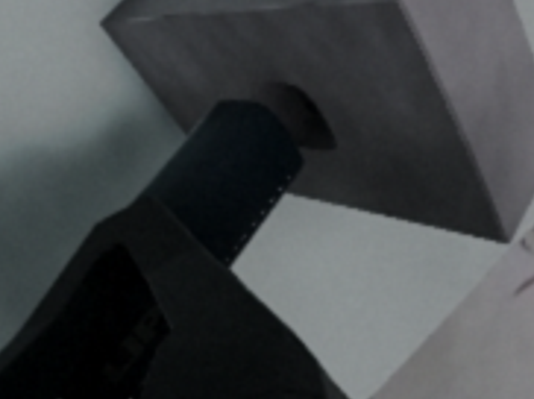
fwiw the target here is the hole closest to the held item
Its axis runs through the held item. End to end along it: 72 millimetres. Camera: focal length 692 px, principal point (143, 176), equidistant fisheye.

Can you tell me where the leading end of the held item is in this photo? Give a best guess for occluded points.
(261, 134)
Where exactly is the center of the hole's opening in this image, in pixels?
(294, 116)
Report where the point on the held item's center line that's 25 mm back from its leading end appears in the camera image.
(197, 217)
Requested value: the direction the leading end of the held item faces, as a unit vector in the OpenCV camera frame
[0.60, -0.72, 0.35]
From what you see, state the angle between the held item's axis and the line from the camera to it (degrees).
61
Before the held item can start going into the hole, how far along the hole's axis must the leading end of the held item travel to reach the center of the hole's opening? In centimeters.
1.11 cm
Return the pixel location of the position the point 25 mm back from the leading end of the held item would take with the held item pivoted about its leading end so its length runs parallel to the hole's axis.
(193, 217)
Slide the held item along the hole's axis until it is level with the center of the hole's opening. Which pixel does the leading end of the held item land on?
(288, 100)
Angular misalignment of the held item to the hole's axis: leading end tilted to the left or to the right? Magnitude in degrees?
2 degrees left
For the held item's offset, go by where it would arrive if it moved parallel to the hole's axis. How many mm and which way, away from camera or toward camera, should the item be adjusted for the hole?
4.3 mm away from the camera.
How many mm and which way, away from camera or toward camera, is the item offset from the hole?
4.3 mm toward the camera.
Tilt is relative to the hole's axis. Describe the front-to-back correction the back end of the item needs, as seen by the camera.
Leaning away from the camera
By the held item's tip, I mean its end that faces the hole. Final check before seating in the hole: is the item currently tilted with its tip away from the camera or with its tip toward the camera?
It is tilted with its tip 4° away from the camera.
